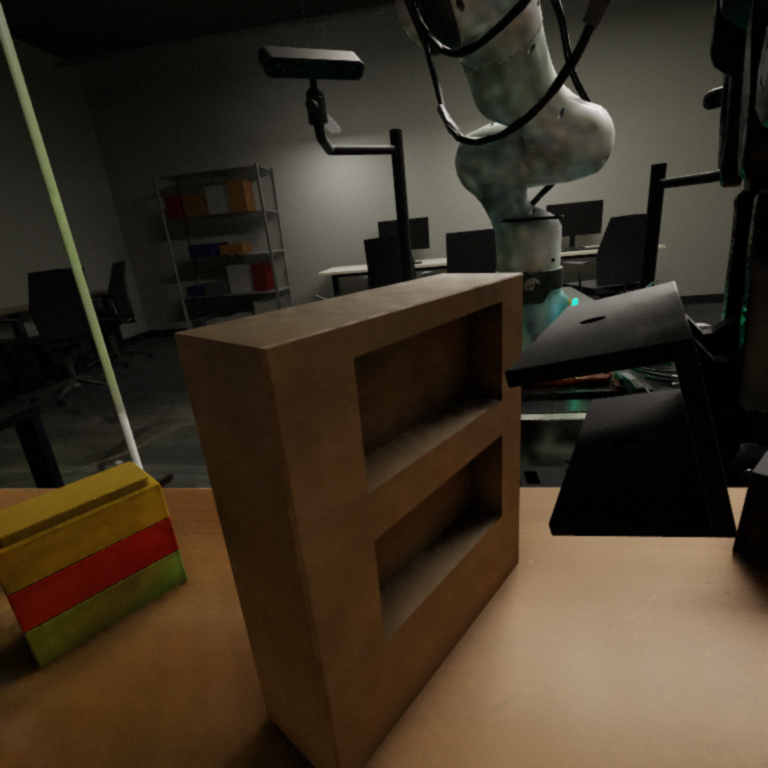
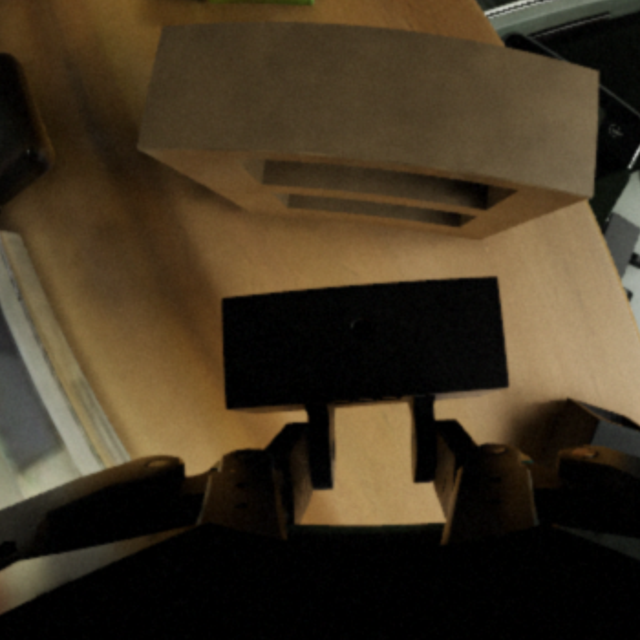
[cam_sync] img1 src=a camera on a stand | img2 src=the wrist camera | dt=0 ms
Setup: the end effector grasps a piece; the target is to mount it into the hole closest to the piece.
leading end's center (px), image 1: (560,394)
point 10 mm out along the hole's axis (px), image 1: (472,388)
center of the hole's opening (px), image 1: (445,383)
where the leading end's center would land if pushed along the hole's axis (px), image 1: (444,375)
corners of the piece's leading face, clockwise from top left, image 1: (502,368), (566,307), (593,408), (551,535)
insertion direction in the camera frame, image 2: [0.12, -0.97, -0.20]
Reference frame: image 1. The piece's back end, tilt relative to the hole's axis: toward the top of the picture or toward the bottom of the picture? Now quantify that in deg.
up, 20°
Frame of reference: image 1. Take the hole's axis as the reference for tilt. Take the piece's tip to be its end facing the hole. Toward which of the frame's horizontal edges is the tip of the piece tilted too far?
Toward the bottom edge
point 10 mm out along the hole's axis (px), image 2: (370,214)
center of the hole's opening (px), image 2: (374,182)
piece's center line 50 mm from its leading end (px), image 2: (372,469)
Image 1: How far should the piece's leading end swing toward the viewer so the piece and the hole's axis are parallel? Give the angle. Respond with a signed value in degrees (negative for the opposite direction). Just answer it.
-4
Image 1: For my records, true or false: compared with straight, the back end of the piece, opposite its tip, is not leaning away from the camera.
False
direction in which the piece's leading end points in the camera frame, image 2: [-0.08, -0.99, 0.09]
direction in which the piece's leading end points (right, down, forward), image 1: [-0.81, 0.18, 0.56]
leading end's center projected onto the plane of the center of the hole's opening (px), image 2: (374,181)
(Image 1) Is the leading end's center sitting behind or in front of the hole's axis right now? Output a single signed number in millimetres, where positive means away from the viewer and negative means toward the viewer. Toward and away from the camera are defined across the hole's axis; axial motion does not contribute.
-1
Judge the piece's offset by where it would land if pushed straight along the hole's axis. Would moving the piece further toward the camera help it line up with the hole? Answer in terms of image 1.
No
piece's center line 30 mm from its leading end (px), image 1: (694,372)
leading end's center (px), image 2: (359,301)
